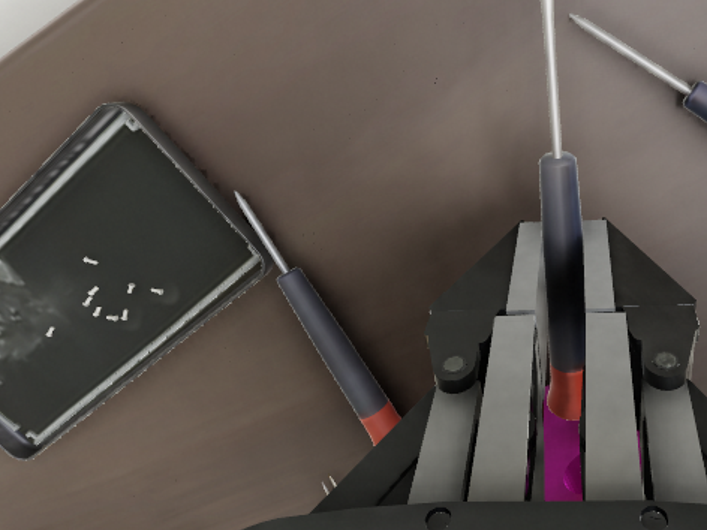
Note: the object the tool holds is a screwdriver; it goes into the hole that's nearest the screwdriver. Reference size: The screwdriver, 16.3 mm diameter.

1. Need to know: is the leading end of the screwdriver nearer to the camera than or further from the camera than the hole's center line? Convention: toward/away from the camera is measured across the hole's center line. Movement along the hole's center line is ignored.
Further
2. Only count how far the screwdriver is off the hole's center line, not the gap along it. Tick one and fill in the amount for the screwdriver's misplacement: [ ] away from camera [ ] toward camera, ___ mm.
Away from camera, 18.2 mm
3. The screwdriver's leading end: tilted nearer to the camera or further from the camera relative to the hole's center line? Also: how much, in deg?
Further, 16.2 degrees
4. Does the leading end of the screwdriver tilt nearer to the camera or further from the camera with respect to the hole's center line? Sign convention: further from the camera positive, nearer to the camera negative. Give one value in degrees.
+16.2
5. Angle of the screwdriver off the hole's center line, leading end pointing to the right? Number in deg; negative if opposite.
-15.0
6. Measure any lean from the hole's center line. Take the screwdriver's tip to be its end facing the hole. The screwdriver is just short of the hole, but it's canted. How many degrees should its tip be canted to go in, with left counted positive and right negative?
-15.0°
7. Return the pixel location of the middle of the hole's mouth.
x=593, y=469
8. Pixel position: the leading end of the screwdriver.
x=573, y=401
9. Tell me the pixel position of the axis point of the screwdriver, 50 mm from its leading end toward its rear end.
x=564, y=263
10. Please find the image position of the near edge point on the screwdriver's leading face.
x=580, y=421
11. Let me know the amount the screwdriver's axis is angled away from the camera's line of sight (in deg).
44.4 degrees
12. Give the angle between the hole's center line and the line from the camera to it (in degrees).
52.0 degrees
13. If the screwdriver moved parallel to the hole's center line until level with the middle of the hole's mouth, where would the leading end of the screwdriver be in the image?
x=586, y=429
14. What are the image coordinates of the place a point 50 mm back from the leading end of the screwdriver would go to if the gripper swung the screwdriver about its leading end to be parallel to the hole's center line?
x=507, y=259
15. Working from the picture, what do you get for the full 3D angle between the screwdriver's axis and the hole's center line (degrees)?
22.0 degrees
